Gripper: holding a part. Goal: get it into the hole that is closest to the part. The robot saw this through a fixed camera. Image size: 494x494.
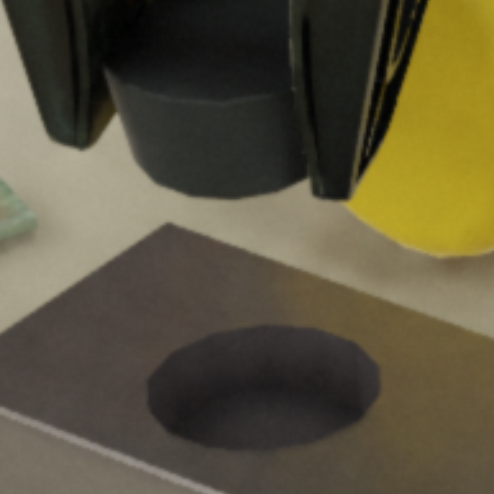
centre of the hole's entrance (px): [263, 387]
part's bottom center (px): [236, 152]
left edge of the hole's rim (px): [143, 396]
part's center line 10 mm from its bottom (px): [227, 56]
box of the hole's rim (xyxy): [146, 325, 380, 450]
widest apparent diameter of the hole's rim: 235 px
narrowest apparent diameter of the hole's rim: 124 px
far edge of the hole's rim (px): [258, 325]
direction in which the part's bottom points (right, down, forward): [0.06, 0.82, 0.57]
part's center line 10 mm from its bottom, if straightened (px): [228, 55]
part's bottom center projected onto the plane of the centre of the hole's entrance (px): [253, 360]
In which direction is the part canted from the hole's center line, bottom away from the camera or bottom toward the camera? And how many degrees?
1° away
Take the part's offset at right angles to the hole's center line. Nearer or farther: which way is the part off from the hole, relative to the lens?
Farther
